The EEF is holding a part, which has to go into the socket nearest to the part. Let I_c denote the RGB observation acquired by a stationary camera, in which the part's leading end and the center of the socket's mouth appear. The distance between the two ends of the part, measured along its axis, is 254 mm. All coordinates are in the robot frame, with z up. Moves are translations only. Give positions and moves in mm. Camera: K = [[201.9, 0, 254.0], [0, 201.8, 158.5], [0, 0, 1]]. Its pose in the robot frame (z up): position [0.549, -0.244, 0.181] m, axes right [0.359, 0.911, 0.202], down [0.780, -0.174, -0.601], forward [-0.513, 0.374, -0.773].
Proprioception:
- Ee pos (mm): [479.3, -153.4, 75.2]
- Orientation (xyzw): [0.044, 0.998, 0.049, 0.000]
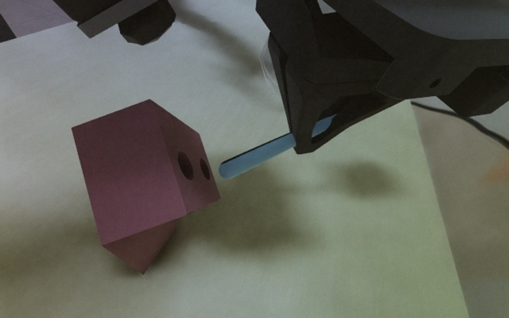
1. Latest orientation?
[0.044, 0.998, 0.049, 0.000]

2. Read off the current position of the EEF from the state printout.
[479.3, -153.4, 75.2]
